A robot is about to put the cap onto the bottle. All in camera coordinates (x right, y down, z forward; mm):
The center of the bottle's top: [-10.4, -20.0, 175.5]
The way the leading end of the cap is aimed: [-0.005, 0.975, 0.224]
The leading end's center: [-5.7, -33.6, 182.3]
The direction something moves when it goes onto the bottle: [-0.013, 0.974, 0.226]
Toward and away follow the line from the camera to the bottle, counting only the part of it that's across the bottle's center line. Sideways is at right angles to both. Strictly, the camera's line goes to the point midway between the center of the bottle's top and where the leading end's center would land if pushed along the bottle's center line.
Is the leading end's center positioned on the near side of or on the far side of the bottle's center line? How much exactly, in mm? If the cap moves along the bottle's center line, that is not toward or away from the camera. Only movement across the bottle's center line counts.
9.4 mm to the far side

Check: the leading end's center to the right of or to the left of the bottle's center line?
Right

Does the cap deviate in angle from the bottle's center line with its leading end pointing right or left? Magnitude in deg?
0°
